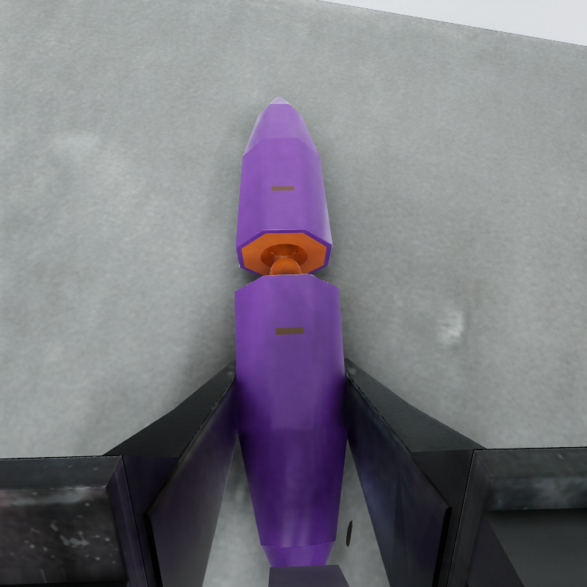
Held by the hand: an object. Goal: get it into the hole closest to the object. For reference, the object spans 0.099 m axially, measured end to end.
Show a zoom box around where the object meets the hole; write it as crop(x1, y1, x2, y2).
crop(200, 230, 340, 370)
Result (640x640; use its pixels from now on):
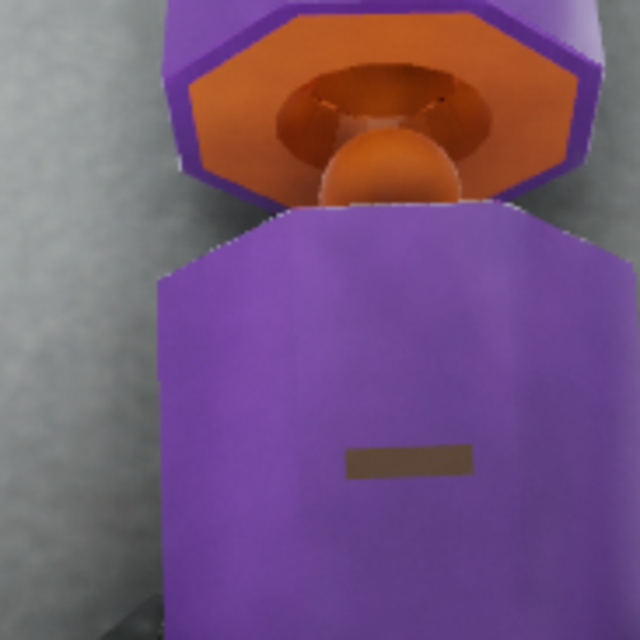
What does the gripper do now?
Move the object 1.9 mm away from the camera. Then slide it straight in.
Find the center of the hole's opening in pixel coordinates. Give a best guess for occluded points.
(384, 123)
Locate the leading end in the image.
(388, 137)
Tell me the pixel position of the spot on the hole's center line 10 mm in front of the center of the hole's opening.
(388, 233)
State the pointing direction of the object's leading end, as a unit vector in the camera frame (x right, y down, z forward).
[-0.05, -0.90, 0.43]
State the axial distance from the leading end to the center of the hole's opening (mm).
2.5 mm
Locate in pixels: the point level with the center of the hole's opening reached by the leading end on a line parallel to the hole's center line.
(387, 110)
